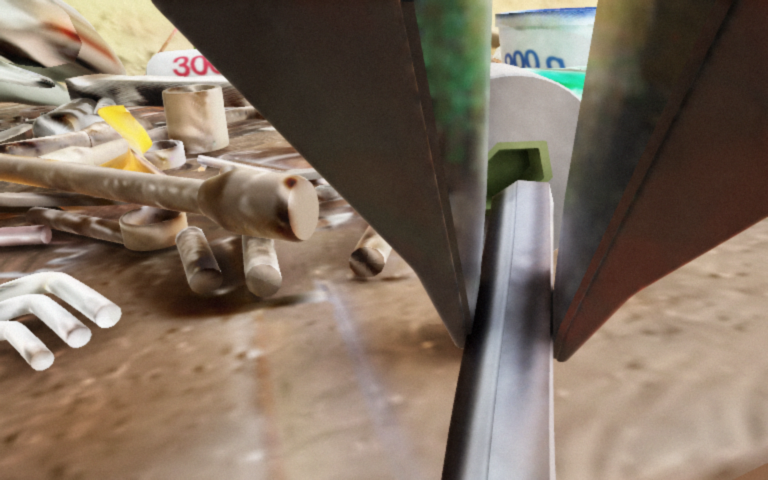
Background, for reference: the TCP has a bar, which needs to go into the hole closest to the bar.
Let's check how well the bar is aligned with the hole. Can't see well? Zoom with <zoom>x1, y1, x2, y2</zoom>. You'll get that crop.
<zoom>398, 40, 768, 410</zoom>
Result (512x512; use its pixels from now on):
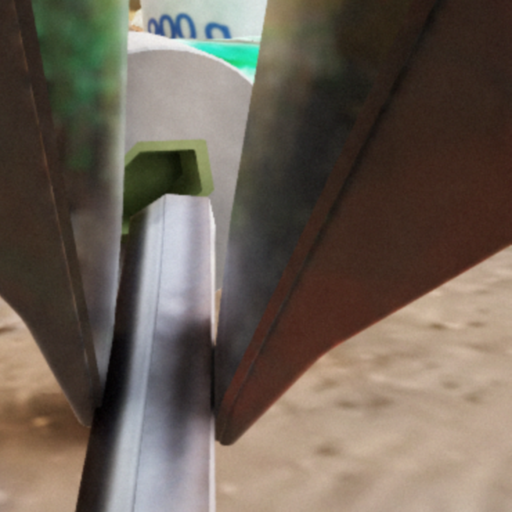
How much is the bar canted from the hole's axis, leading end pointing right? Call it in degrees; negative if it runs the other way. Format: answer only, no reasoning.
18
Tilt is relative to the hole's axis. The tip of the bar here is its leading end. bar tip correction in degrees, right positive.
-18
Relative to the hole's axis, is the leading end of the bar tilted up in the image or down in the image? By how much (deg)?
11 degrees up
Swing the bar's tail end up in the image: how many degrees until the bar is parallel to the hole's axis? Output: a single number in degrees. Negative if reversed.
11
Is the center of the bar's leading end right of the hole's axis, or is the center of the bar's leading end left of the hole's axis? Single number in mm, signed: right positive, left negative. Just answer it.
3.5
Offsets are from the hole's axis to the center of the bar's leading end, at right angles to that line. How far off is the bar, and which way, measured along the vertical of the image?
3.6 mm toward the bottom
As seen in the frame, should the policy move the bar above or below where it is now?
Above
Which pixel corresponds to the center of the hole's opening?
[149, 192]
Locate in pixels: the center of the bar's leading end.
[172, 217]
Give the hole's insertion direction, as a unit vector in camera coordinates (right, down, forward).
[-0.08, -0.40, 0.91]
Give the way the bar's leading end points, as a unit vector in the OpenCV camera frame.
[0.24, -0.56, 0.79]
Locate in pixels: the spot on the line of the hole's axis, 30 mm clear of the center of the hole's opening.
[213, 261]
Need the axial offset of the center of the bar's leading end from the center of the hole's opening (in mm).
2.5
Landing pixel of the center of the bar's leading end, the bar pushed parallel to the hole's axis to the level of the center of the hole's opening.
[167, 212]
